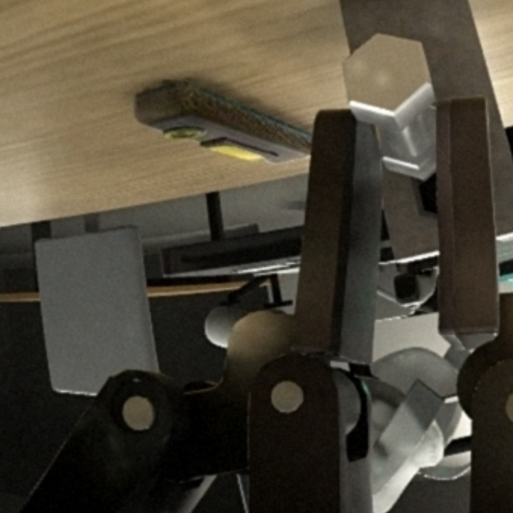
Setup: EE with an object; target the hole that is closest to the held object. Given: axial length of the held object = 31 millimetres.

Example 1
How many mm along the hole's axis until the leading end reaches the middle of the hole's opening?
Unclear when looking along the axis: probably 31 to 48 mm. A look from the side would settle it.

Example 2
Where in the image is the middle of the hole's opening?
(449, 187)

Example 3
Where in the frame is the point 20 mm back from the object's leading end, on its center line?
(397, 103)

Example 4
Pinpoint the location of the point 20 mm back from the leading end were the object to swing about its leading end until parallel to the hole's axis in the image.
(412, 121)

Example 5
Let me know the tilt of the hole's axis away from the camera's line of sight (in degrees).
7

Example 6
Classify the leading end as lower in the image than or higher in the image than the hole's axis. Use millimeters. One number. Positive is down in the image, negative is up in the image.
-3.1

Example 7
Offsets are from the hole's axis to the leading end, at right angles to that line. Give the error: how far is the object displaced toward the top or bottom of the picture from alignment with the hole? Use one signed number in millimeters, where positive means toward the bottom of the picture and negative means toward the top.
-3.1 mm

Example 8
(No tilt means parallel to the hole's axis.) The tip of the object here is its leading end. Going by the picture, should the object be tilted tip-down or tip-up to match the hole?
tip-up

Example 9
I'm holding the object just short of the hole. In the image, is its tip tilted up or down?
Down

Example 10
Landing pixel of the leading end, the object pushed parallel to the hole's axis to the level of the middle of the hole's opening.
(420, 174)

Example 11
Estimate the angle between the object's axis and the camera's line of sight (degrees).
21

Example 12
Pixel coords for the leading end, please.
(416, 145)
